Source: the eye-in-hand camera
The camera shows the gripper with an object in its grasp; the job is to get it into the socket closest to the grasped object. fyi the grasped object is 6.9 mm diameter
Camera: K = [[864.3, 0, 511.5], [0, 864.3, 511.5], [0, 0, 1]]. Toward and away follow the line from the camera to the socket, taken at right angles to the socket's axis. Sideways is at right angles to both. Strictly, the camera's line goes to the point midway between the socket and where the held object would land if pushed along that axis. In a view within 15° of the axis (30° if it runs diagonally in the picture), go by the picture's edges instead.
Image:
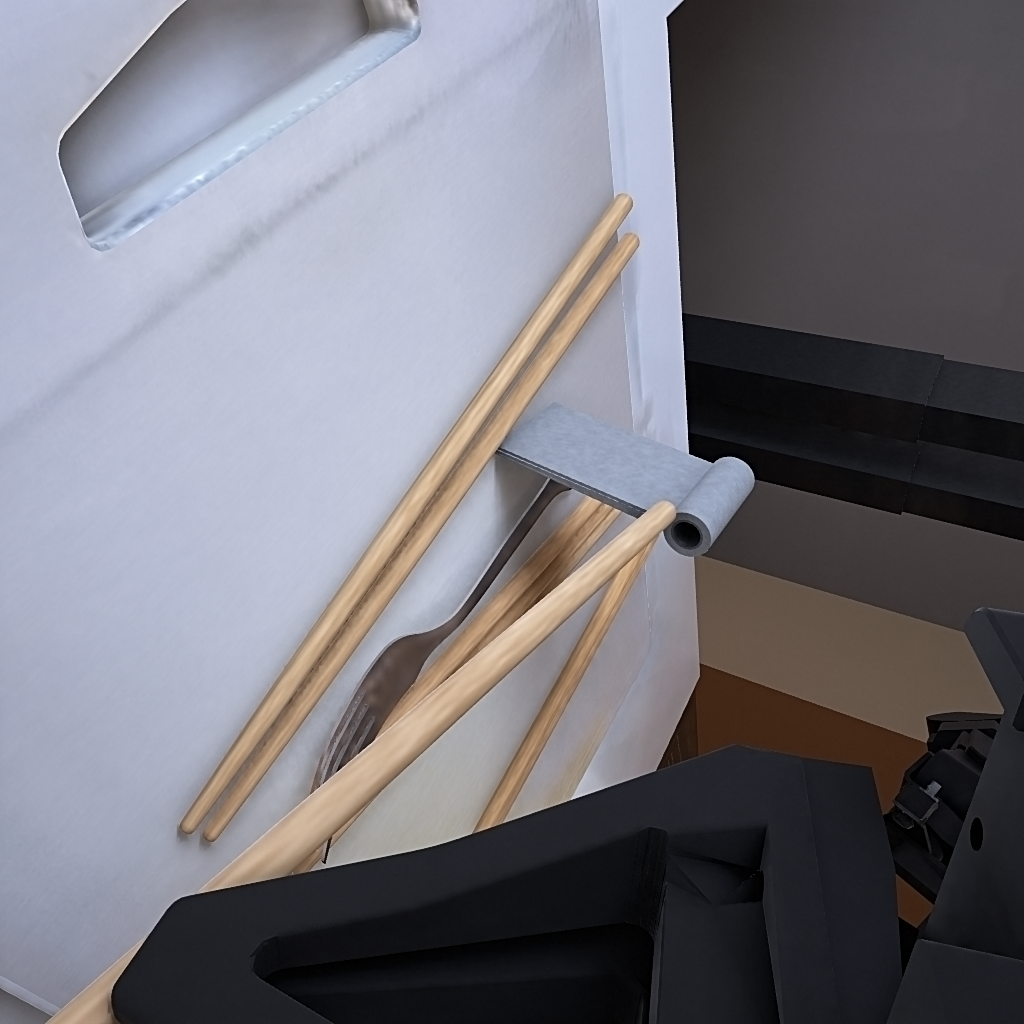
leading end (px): (666, 510)
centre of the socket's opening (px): (686, 534)
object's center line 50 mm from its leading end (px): (593, 574)
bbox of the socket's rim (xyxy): [673, 522, 700, 547]
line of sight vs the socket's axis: 37 deg
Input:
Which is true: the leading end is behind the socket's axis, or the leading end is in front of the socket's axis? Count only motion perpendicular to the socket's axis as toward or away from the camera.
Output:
in front
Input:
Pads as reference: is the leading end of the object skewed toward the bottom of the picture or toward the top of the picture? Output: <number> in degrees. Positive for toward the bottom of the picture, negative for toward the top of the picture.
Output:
1
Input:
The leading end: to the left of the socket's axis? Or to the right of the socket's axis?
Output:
left
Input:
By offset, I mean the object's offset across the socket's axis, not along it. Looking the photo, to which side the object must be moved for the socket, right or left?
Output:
Right
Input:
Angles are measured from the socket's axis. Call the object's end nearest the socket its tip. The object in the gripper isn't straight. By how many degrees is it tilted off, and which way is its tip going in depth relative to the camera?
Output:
9°, tip away from the camera
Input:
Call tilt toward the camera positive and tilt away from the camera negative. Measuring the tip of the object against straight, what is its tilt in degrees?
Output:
-9°
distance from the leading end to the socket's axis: 9.4 mm
